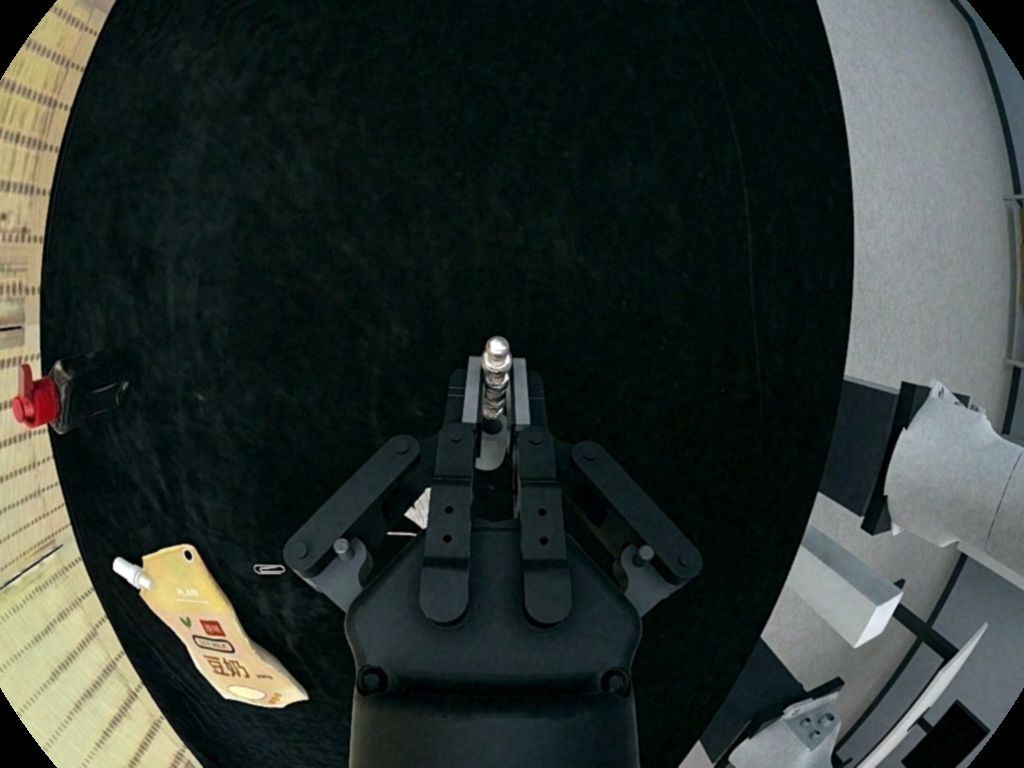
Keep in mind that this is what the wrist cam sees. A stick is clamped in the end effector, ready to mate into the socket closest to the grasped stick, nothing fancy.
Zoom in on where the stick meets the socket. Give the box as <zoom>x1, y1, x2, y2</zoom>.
<zoom>380, 300, 540, 460</zoom>
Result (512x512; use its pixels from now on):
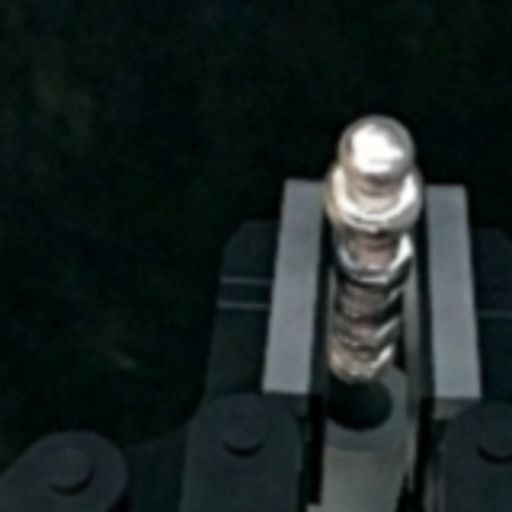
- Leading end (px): (360, 353)
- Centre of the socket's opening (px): (356, 401)
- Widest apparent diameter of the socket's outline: 74 px
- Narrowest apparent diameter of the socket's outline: 57 px
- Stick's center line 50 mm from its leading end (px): (369, 243)
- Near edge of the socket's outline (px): (350, 430)
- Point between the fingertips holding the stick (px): (371, 270)
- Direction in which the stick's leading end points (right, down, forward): [-0.07, 0.35, 0.94]
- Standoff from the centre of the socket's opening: 6.2 mm
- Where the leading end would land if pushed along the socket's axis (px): (356, 376)
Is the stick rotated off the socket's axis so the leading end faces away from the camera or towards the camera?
Away
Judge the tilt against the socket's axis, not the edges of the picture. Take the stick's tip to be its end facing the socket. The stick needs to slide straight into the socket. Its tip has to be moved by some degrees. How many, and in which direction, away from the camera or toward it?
25 degrees, toward the camera.
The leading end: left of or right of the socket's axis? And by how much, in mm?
Left, 0.9 mm
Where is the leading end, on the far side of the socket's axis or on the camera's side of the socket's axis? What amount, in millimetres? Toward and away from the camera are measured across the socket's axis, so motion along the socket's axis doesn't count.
Far side, 5.3 mm
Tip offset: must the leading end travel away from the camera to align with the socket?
No
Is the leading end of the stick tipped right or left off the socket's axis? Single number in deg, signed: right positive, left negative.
2
